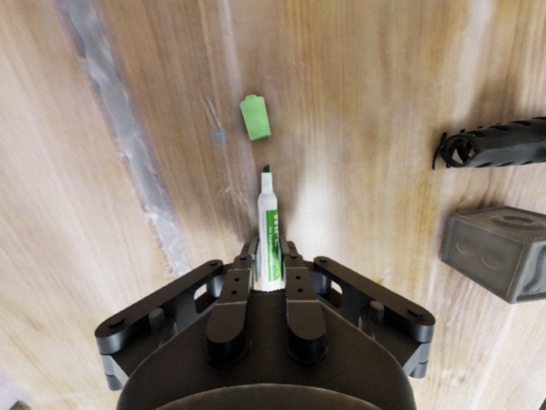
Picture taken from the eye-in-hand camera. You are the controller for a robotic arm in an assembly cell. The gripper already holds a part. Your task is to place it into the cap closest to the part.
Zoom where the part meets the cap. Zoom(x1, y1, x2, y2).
zoom(220, 110, 330, 220)
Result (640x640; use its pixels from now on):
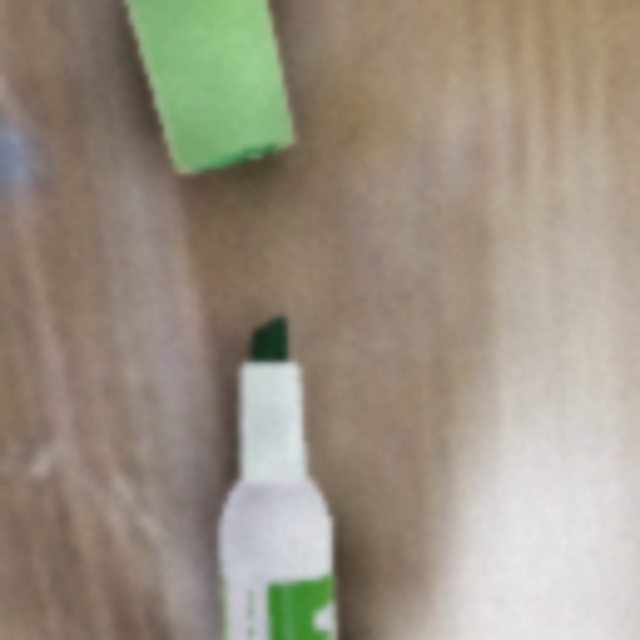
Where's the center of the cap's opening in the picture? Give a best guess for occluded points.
x=235, y=156
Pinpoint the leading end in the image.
x=274, y=314
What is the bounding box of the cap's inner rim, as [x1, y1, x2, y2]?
[184, 142, 286, 170]
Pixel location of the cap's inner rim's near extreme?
x=234, y=151
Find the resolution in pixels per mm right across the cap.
7.8
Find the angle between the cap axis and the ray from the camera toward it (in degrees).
85
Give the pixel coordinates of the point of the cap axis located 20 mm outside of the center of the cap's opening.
x=274, y=312
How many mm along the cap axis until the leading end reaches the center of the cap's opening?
20.6 mm
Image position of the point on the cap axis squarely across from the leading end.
x=275, y=317
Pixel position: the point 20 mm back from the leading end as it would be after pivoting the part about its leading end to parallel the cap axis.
x=308, y=452
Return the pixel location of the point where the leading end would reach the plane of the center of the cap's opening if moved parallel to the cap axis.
x=235, y=160
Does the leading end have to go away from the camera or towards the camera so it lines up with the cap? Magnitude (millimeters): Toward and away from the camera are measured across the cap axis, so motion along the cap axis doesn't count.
Hard to tell from this view: probably between 25.0 mm towards and 4.0 mm away. A closer look or another angle would help.
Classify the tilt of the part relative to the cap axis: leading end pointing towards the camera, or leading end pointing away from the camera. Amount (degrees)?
6° away
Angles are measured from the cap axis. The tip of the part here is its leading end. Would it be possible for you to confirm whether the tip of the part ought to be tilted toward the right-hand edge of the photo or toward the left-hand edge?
It ought to be tilted toward the left-hand edge.
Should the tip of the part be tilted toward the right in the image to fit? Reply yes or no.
no
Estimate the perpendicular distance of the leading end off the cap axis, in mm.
5.3
